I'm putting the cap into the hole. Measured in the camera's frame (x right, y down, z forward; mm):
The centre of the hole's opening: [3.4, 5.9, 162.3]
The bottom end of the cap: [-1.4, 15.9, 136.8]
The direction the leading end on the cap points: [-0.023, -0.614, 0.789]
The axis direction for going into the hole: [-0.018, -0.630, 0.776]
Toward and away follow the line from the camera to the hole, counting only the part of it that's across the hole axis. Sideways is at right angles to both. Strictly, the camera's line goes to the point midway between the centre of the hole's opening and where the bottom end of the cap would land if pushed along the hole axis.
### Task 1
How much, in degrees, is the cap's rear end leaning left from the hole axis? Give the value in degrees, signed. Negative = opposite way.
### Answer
0

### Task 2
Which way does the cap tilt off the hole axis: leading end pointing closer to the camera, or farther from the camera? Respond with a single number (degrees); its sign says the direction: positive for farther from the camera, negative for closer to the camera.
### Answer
1

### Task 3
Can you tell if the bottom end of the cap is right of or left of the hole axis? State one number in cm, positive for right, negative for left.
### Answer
-0.5

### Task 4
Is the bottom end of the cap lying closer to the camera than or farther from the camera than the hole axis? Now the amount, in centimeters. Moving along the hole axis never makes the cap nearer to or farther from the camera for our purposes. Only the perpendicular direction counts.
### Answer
Closer, 0.9 cm
